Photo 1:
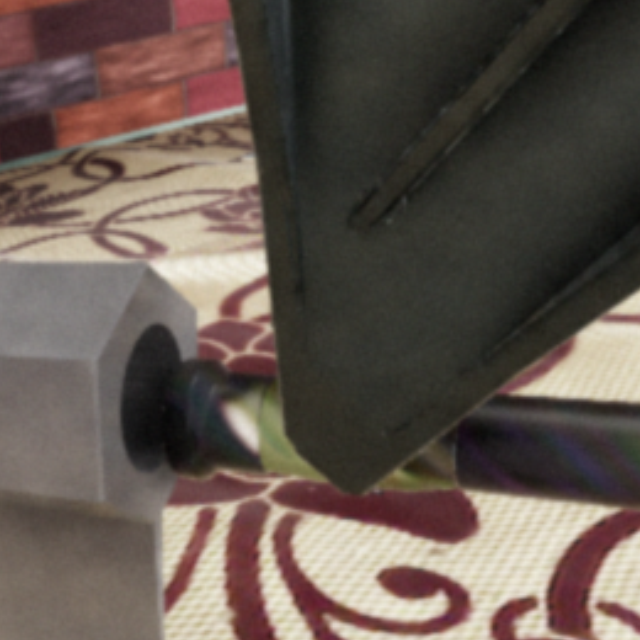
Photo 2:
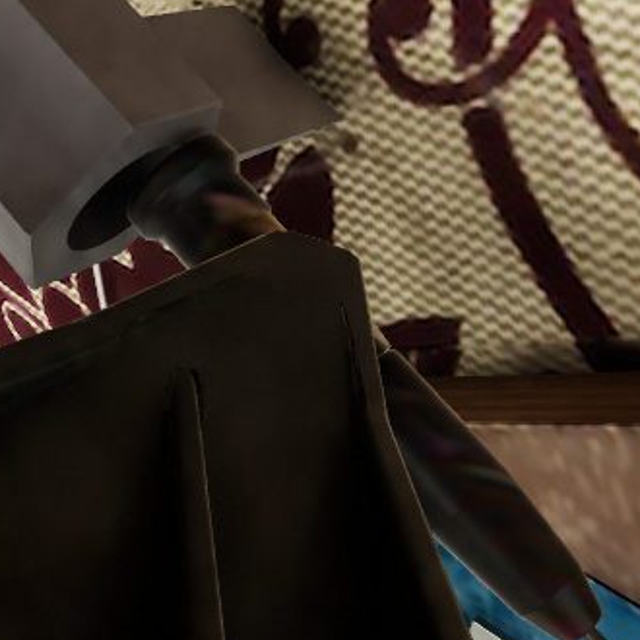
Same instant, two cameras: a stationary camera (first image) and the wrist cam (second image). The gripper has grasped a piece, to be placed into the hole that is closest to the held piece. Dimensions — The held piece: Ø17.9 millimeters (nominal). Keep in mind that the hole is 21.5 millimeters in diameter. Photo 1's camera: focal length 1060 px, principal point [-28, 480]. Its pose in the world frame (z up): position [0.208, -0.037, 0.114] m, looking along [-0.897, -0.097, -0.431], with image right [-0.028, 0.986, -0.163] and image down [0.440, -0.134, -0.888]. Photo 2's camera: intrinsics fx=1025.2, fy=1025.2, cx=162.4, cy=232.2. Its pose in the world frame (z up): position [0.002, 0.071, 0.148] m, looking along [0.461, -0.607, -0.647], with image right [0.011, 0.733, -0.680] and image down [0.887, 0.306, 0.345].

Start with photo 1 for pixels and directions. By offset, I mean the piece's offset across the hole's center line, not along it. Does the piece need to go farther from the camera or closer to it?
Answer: Closer to the camera, by 6.8 mm.
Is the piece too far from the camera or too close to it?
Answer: Too far from the camera, by 6.8 mm.
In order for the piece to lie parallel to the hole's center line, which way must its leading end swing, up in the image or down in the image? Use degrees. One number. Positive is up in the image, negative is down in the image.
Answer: 0
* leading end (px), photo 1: [184, 417]
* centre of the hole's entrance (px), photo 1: [153, 399]
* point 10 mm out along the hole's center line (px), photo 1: [220, 404]
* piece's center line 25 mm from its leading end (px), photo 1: [358, 432]
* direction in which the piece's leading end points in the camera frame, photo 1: [-0.83, -0.11, 0.54]
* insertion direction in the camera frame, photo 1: [-0.83, -0.11, 0.54]
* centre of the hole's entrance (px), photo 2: [126, 199]
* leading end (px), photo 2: [172, 176]
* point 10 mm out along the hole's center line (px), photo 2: [170, 249]
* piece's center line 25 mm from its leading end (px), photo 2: [290, 305]
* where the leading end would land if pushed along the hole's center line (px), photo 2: [163, 165]
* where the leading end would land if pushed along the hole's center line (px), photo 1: [170, 416]
